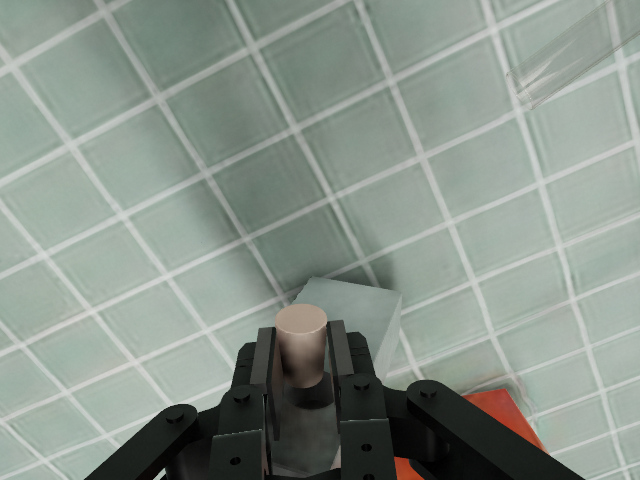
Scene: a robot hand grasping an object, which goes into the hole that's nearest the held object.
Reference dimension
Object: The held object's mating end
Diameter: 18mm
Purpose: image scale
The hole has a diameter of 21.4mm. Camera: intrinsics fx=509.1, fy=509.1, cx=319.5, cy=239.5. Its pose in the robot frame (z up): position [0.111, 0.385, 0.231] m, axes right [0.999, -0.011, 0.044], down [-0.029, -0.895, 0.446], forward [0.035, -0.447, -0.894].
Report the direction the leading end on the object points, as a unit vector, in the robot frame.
[0.00, -1.00, -0.02]
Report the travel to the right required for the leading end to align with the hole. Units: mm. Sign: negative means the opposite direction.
+3.3
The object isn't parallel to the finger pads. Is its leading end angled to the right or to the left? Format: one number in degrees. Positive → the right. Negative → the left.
-4
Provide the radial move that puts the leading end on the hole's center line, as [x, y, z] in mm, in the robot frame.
[3.2, 0.0, 7.0]
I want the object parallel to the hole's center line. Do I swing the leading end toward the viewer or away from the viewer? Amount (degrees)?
toward, 1°
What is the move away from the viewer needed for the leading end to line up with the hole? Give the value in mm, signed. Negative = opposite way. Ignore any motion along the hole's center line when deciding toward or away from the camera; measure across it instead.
-7.0
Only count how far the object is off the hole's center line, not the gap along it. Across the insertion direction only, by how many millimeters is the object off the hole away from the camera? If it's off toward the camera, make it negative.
+7.0 mm
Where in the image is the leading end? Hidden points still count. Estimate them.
(303,374)
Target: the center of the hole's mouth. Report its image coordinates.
(311,388)
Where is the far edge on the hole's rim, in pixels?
(311,369)
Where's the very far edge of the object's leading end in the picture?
(302,360)
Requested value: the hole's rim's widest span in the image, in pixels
57 px
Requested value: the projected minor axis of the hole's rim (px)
40 px
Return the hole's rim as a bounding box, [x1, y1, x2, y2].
[283, 369, 340, 409]
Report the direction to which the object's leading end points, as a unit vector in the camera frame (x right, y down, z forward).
[0.01, 0.89, 0.46]
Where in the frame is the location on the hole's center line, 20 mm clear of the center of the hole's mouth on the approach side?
(310,346)
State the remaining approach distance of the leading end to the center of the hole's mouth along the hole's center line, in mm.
0.9 mm
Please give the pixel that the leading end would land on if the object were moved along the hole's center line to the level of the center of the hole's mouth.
(303,376)
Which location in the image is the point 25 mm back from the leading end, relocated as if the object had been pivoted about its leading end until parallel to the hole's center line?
(301,321)
